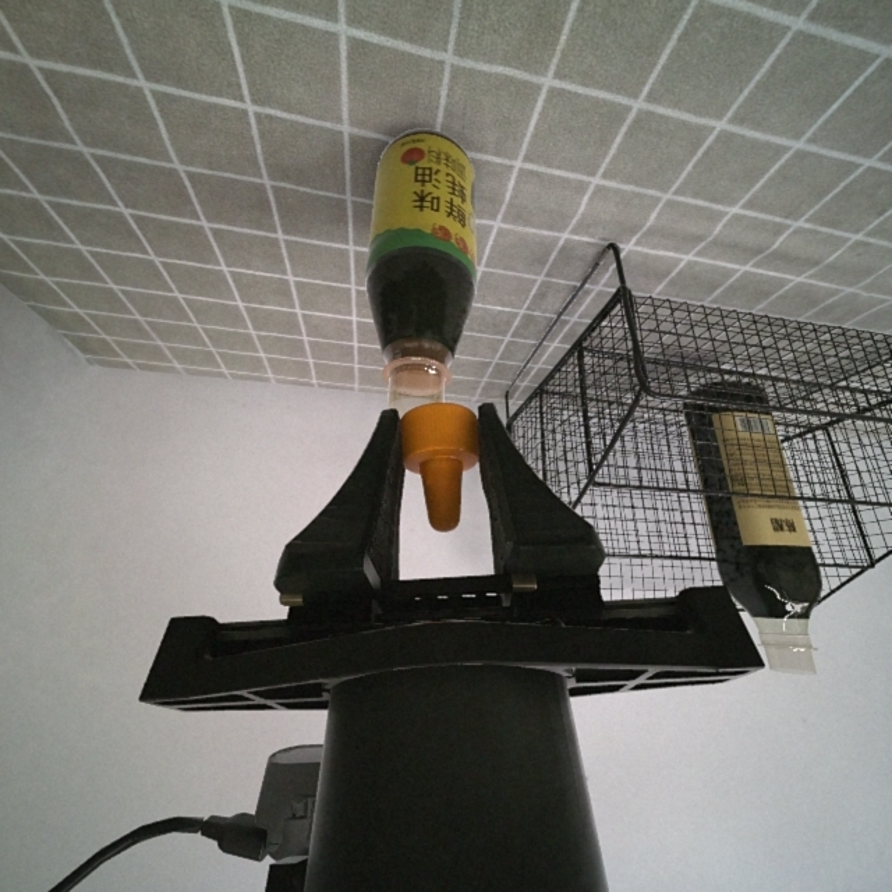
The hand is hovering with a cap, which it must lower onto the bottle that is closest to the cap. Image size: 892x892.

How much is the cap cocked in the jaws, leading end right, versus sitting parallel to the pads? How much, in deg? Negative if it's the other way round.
0
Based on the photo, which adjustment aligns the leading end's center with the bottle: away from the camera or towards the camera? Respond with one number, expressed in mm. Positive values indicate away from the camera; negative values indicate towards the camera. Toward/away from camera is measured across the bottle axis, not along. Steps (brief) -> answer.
Leading end at [438, 421], bottle at [416, 382]
Gap along the axis ≈ 24.9 mm
Pushed straight on, it lands at [439, 368]
Its miss has a component of 15.3 px towards the camera
Scale that way ≈ 1.17 px/mm
Offset = 15.3 / 1.17 = 13.1 mm
So: 13.1
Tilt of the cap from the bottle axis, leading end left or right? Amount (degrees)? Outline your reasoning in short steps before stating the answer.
Leading end at [438, 421]
30 mm back along its center line: [442, 492]
If it were straight, that would be at [436, 494]
The difference has a component of 5.8 px right
At about 2.66 px/mm, that's 5.8 / 2.66 = 2.2 mm
Its back end leans asin(2.2 / 30) = 4° that way, so its leading end points left
So: Left, 4 degrees
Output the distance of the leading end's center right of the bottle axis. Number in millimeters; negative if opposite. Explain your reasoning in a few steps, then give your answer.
Leading end at [438, 421], bottle at [416, 382]
Gap along the axis ≈ 24.9 mm
Pushed straight on, it lands at [439, 368]
Its miss has a component of 22.4 px right
Scale that way ≈ 2.27 px/mm
Offset = 22.4 / 2.27 = 9.9 mm
So: 9.9
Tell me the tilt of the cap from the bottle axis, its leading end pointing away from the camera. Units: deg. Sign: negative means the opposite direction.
4
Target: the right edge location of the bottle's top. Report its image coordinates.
[445, 384]
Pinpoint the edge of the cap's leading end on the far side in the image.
[437, 438]
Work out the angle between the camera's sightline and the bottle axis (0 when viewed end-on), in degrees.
60 degrees
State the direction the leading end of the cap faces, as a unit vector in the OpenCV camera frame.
[-0.06, -0.91, 0.41]
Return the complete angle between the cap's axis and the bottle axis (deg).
6 degrees
